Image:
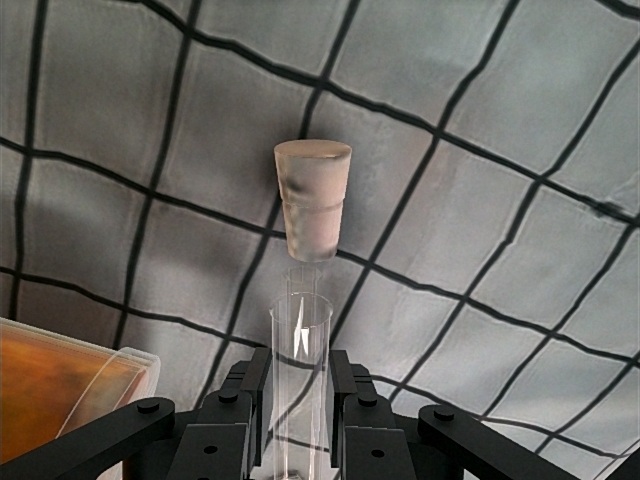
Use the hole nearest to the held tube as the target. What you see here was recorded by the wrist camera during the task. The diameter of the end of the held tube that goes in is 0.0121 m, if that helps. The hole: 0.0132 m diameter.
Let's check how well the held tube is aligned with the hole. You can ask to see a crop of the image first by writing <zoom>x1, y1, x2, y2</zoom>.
<zoom>210, 230, 390, 410</zoom>
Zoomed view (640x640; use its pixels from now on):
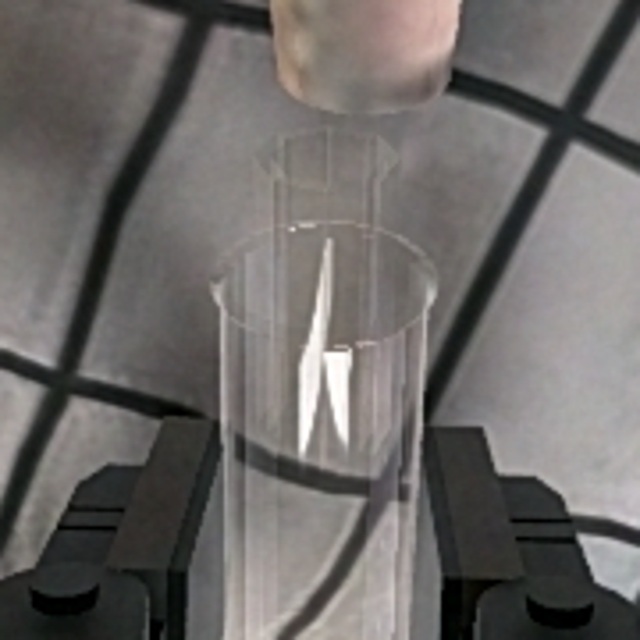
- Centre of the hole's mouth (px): [364, 75]
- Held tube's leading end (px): [327, 156]
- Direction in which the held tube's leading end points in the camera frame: [0.03, -0.92, -0.39]
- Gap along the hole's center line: 8.2 mm
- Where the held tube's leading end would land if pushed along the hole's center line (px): [326, 74]
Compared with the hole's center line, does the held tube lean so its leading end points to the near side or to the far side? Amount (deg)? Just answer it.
3 degrees to the far side
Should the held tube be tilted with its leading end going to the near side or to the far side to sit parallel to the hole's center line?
Near side
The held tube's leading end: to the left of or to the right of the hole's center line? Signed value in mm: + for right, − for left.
-3.3
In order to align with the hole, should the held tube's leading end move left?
No
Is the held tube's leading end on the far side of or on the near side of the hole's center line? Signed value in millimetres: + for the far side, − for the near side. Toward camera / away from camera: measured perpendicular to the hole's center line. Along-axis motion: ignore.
0.2
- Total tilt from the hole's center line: 3 degrees
